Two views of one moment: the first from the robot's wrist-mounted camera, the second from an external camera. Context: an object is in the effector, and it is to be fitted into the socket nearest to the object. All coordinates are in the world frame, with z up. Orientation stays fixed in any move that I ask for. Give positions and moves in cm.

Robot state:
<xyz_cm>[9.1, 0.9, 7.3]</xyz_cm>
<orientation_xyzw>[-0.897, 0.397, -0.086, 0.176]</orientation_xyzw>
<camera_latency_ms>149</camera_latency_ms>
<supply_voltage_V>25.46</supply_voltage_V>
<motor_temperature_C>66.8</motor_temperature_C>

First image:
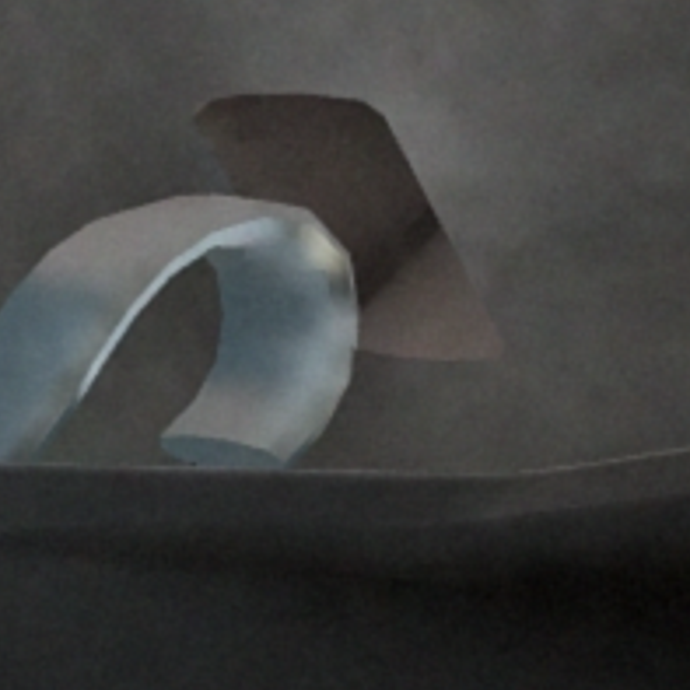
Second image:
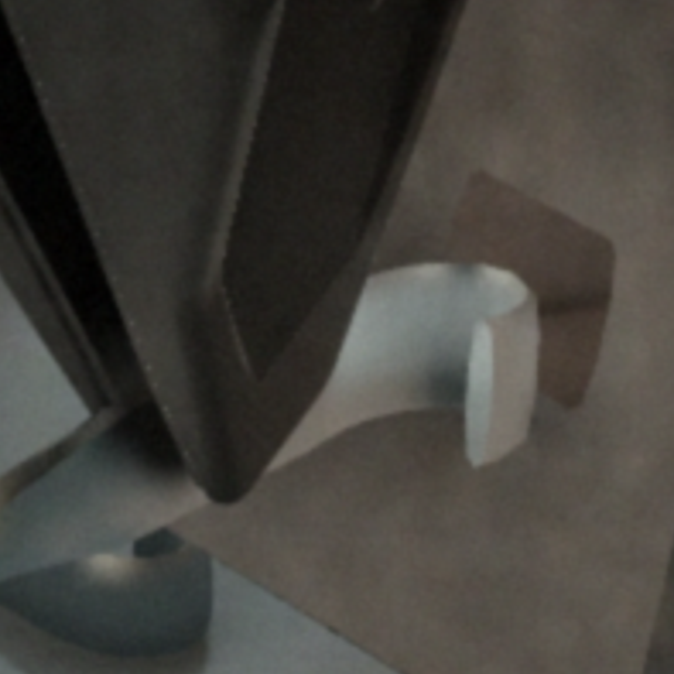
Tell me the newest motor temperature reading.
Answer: 66.8 C
